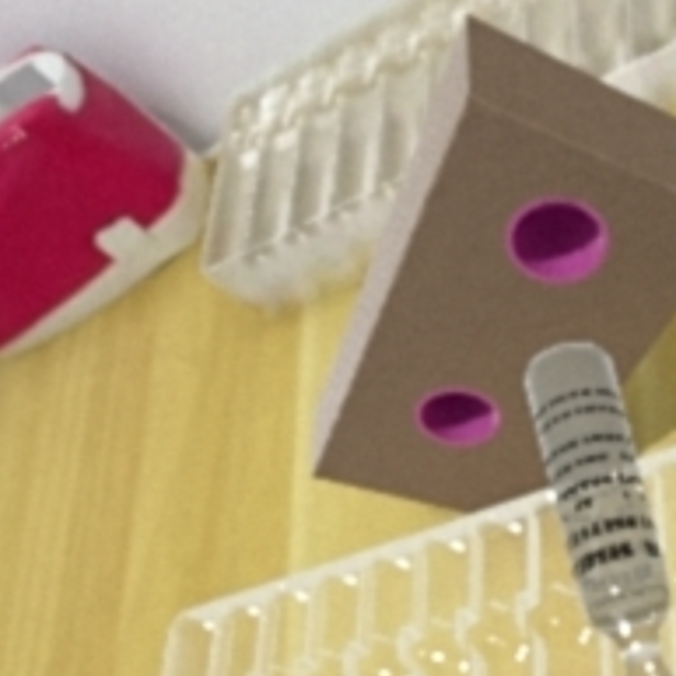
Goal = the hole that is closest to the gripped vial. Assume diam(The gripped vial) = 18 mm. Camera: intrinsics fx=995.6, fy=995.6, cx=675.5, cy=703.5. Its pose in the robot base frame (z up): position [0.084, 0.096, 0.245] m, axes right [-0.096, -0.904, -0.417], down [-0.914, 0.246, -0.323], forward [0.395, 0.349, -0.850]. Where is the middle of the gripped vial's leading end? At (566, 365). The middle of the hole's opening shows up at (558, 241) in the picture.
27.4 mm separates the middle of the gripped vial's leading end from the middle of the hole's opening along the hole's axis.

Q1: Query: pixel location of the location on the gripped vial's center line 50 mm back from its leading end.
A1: (627, 597)

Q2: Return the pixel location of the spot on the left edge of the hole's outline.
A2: (511, 243)

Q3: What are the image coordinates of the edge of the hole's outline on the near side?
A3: (555, 202)

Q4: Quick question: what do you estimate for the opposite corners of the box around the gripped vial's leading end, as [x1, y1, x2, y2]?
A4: [524, 340, 608, 389]

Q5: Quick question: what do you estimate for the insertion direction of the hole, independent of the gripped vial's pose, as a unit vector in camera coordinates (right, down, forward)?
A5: [-0.10, -0.91, 0.39]

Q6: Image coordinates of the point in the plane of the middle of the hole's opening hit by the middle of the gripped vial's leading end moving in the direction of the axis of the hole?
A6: (559, 265)

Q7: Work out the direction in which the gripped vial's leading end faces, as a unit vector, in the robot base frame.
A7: [0.96, 0.05, 0.27]

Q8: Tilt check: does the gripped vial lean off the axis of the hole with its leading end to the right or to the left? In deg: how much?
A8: Left, 10°

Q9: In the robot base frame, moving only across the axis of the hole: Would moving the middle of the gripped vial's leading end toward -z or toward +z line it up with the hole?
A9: +z

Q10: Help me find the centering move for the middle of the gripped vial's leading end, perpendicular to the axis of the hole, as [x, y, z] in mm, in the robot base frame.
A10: [0.0, -2.8, 5.4]

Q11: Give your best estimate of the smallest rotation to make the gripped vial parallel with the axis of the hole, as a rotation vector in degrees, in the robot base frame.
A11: [0, 16, -3]

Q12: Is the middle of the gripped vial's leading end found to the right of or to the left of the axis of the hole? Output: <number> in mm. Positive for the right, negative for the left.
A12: 0.0

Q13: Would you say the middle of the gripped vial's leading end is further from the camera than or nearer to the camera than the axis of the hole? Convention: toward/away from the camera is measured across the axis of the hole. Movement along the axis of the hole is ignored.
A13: Further

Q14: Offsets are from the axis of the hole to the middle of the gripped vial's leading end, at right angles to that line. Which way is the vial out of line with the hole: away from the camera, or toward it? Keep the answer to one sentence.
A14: It is out of line away from the camera.

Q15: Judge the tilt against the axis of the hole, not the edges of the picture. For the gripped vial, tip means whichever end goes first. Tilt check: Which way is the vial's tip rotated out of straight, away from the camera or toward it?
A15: The tip is rotated 13° toward the camera.

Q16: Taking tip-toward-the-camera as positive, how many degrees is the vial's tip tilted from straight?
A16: 13 degrees

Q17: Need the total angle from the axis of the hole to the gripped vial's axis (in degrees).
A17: 16°
